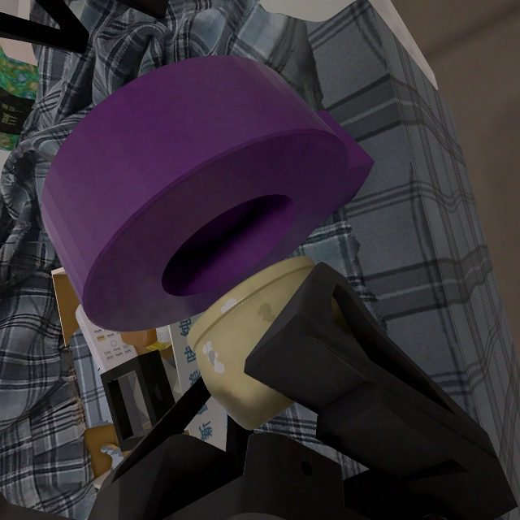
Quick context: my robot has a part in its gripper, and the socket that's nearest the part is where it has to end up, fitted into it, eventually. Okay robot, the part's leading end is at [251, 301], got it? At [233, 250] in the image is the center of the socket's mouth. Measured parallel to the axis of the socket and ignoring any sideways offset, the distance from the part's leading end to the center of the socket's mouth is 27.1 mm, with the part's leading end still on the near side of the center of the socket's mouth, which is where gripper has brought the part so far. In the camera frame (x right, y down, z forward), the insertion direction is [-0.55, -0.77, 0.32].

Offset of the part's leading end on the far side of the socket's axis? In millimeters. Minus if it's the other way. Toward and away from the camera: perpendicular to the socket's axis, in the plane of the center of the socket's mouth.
0.7
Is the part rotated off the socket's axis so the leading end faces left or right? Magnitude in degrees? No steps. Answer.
0 deg
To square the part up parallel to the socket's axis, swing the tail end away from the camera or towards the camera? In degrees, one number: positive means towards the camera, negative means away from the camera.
0
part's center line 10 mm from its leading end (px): [262, 318]
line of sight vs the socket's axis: 68 deg
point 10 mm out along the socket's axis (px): [243, 265]
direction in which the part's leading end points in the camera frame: [-0.55, -0.77, 0.32]
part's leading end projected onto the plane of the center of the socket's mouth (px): [222, 257]
